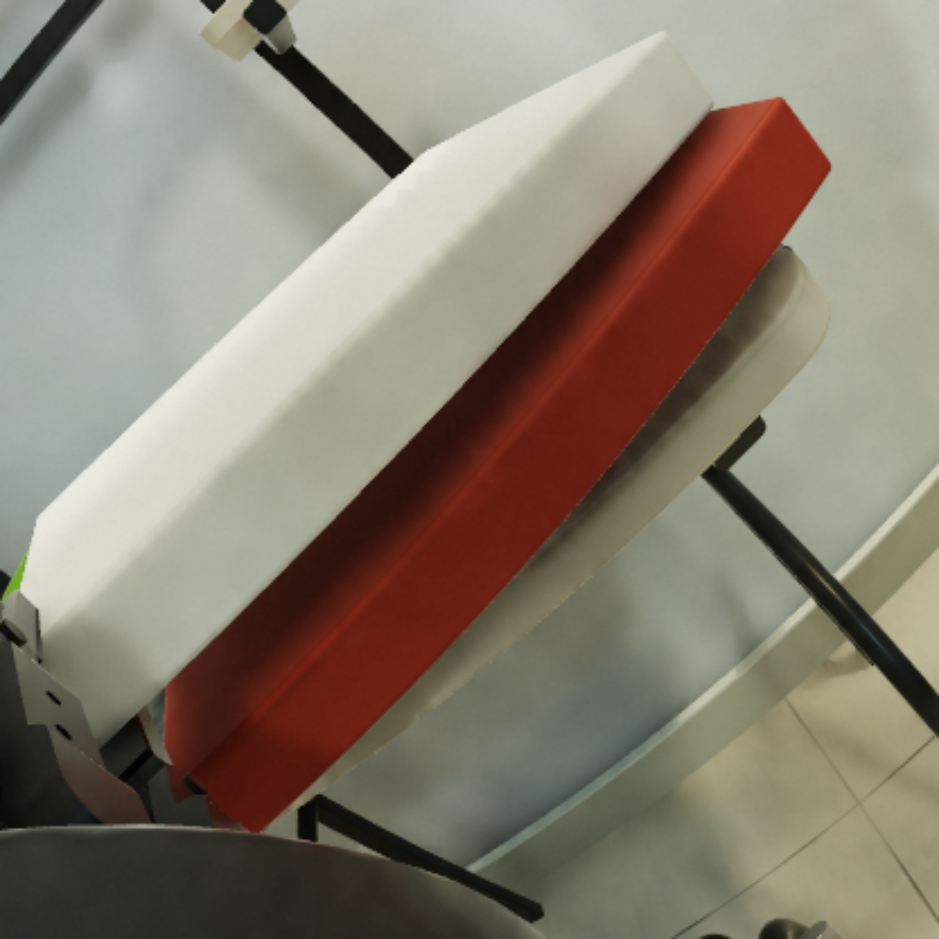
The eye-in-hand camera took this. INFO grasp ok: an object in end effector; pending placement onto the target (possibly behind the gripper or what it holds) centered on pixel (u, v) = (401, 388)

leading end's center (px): (341, 379)
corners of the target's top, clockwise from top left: (535, 146), (783, 91), (157, 807), (169, 558)
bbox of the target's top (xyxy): [157, 91, 783, 807]
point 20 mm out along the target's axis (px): (349, 342)
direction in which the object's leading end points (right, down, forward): [0.64, 0.74, 0.21]
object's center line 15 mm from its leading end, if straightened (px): (301, 343)
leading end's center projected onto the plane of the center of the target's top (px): (379, 412)
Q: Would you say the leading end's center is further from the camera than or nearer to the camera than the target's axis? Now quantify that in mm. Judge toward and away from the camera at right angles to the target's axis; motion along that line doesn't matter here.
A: 1.3 mm further
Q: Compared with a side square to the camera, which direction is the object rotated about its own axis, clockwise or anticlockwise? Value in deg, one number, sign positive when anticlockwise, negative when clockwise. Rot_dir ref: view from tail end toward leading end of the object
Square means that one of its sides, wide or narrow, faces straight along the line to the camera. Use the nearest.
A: 11.4
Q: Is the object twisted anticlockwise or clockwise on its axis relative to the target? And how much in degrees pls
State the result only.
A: 10.9° anticlockwise
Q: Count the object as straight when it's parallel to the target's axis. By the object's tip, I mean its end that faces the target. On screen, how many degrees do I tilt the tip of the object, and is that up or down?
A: 6.5°, up
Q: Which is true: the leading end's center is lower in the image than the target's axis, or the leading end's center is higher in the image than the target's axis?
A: lower
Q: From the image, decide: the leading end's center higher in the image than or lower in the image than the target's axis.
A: lower
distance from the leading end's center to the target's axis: 9.0 mm
